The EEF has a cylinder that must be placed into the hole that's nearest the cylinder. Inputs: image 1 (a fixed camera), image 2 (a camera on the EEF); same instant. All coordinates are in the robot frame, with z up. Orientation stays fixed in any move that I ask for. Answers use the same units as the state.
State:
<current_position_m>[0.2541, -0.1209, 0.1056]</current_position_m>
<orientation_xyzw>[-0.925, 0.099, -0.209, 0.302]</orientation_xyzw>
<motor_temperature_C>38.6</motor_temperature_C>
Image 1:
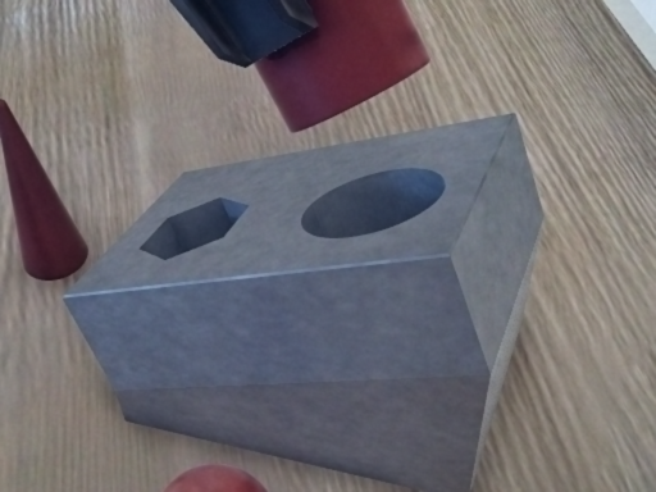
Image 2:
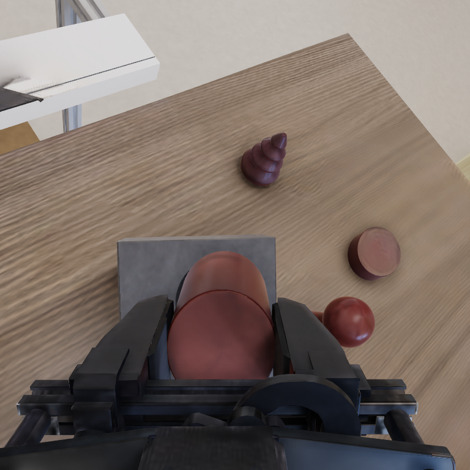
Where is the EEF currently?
[0.2541, -0.1209, 0.1056]
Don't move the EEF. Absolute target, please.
[0.2541, -0.1209, 0.1056]
